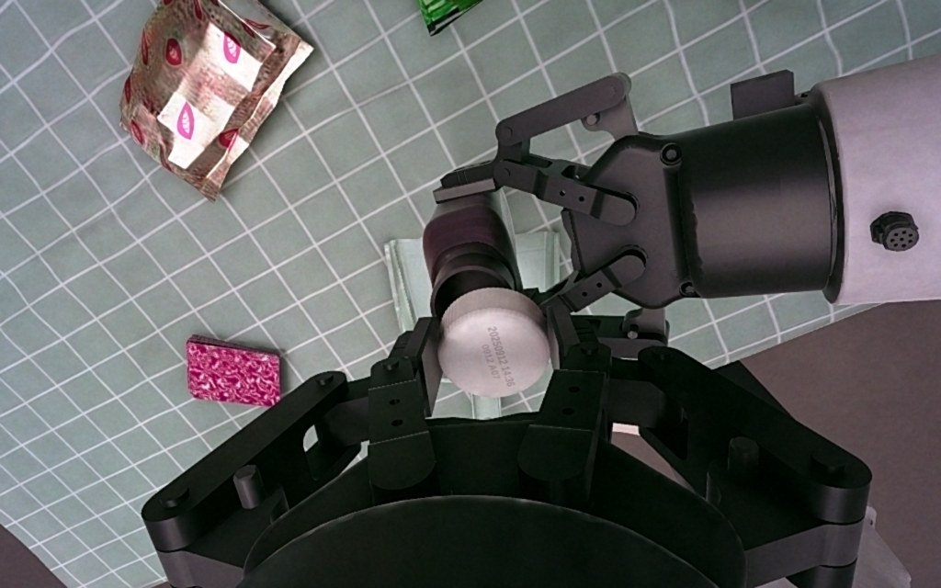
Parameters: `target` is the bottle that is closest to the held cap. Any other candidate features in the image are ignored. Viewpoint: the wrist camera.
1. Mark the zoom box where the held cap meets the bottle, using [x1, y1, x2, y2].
[420, 230, 620, 430]
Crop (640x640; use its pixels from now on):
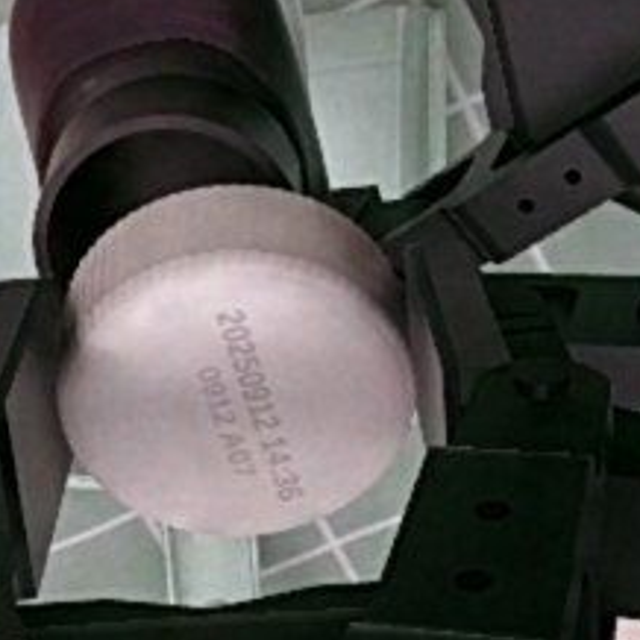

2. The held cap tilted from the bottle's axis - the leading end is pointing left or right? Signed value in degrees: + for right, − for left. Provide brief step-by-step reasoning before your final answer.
Leading end at (233, 327)
10 mm back along its center line: (235, 379)
If it were straight, that would be at (233, 366)
The difference has a component of 2.7 px right
At about 8.64 px/mm, that's 2.7 / 8.64 = 0.3 mm
Its back end leans asin(0.3 / 10) = 2° that way, so its leading end points left
=> -2

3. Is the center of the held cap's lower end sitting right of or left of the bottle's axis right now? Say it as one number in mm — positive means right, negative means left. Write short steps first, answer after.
Leading end at (233, 327), bottle at (168, 245)
Gap along the axis ≈ 10.8 mm
Pushed straight on, it lands at (233, 289)
Its miss has a component of 67.3 px right
Scale that way ≈ 7.84 px/mm
Offset = 67.3 / 7.84 = 8.6 mm
=> 8.6

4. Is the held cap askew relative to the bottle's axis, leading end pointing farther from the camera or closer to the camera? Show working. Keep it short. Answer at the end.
Leading end at (233, 327)
10 mm back along its center line: (235, 379)
If it were straight, that would be at (233, 366)
The difference has a component of 14.2 px farther from the camera
At about 7.65 px/mm, that's 14.2 / 7.65 = 1.9 mm
Its back end leans asin(1.9 / 10) = 11° that way, so its leading end points closer to the camera
=> closer

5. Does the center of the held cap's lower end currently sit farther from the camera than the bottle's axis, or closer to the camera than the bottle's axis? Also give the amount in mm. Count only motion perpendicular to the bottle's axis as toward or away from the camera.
farther, 5.7 mm

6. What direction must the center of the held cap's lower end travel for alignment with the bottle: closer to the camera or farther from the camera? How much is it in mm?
closer, 5.7 mm

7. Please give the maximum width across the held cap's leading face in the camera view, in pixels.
342 px

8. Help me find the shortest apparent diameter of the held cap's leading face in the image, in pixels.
272 px

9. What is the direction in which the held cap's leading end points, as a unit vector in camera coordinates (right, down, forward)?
[0.02, -0.54, 0.84]

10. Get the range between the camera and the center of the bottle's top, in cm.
19.4 cm

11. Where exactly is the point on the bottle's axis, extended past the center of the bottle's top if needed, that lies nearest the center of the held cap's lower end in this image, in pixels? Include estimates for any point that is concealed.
(164, 281)
